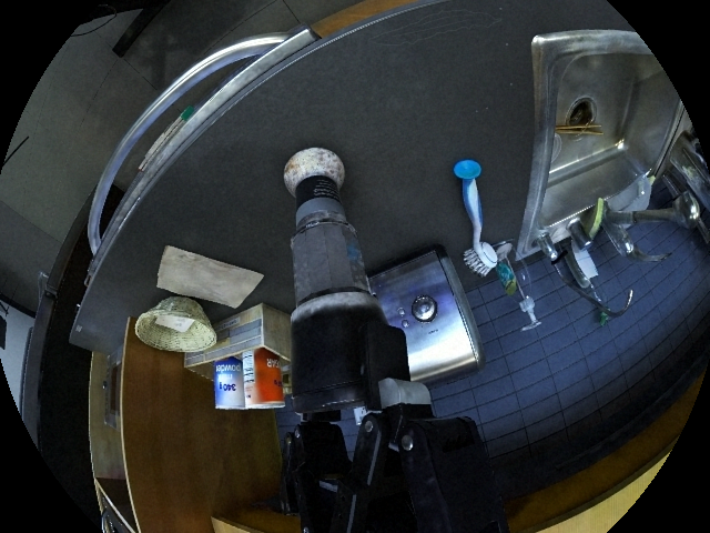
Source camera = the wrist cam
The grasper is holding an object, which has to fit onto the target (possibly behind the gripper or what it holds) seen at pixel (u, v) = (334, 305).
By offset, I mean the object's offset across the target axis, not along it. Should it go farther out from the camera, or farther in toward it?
Farther out from the camera, 16.8 mm.
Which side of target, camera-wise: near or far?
Near.
